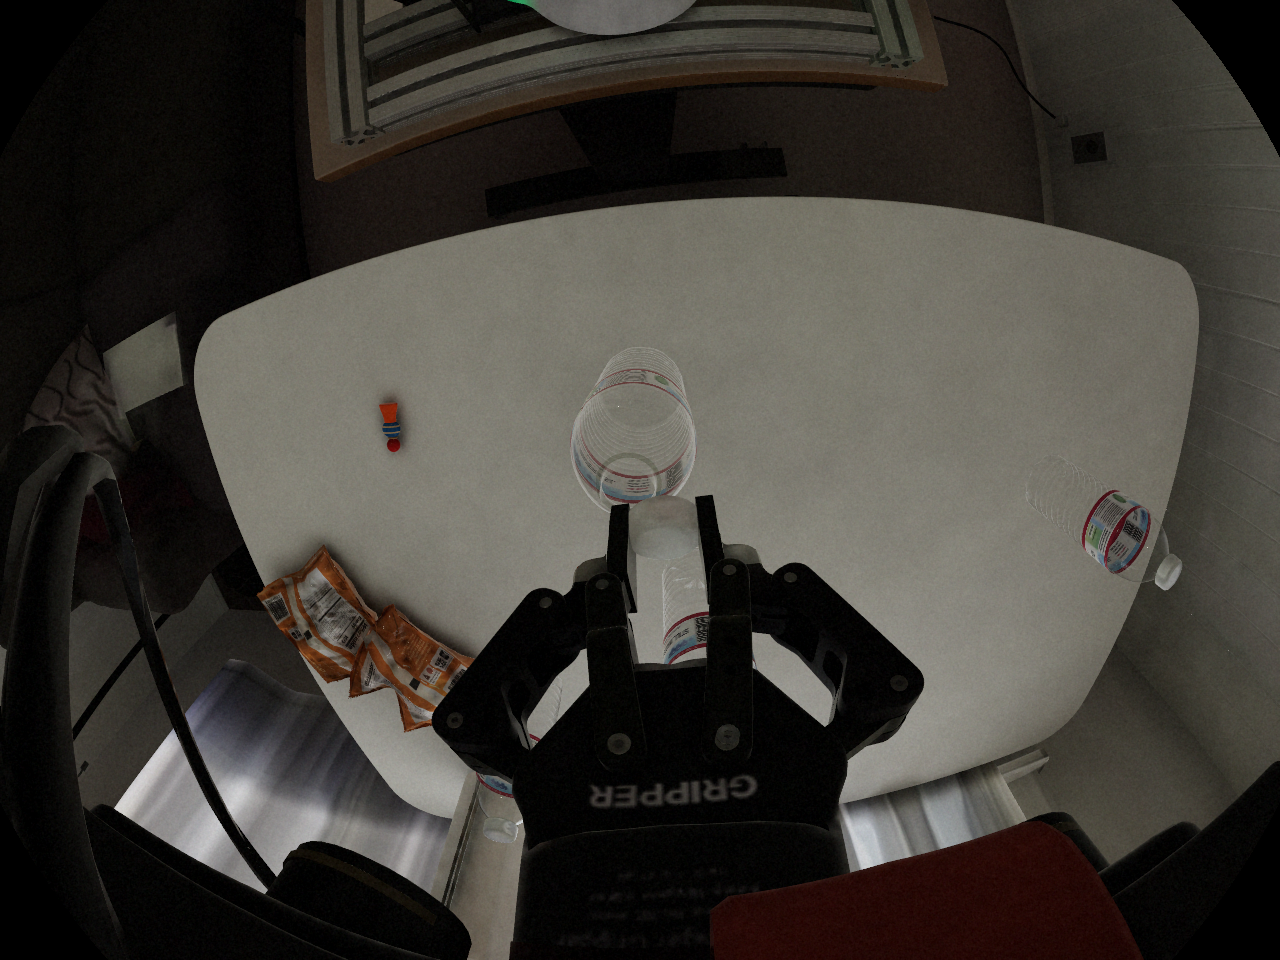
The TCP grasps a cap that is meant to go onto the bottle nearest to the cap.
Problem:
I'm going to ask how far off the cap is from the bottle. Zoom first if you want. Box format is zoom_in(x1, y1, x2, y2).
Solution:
zoom_in(570, 390, 790, 610)
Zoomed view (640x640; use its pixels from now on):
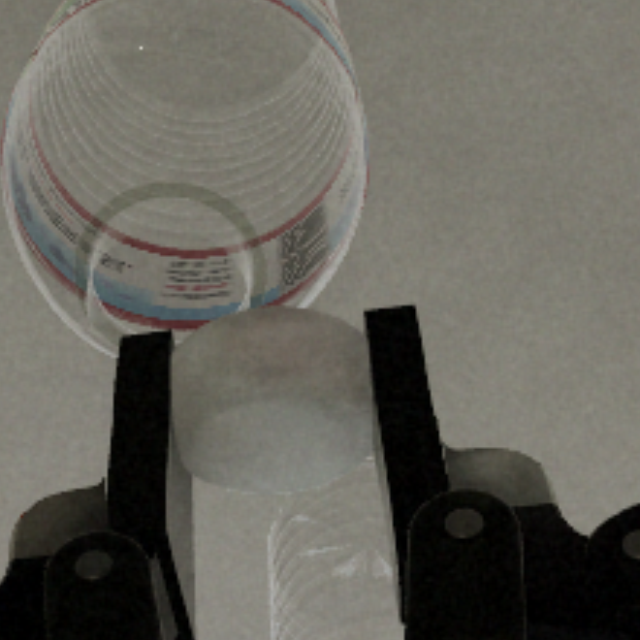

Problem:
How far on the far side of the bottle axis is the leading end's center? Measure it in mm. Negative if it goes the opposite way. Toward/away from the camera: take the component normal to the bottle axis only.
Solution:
+5.8

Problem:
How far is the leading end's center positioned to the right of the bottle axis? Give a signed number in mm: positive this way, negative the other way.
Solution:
+14.0

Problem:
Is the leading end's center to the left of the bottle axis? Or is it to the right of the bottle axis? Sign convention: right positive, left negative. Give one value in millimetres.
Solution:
+14.0

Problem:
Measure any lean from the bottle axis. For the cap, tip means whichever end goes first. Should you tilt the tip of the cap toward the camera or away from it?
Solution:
away

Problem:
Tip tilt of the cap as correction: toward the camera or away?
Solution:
As correction, the tip should be tilted 26° away from the camera.

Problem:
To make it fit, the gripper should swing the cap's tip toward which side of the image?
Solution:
Right

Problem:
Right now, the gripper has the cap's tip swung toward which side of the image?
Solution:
Left
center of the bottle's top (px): x=167, y=304
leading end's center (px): x=270, y=371
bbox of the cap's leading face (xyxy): [164, 304, 376, 430]
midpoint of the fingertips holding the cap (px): x=272, y=373
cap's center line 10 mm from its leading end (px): x=276, y=433
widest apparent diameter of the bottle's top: 164 px
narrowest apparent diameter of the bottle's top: 147 px
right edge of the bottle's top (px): x=250, y=305
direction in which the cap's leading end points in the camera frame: [-0.04, -0.76, 0.65]
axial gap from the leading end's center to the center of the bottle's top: 8.2 mm
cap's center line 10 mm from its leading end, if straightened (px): x=272, y=407
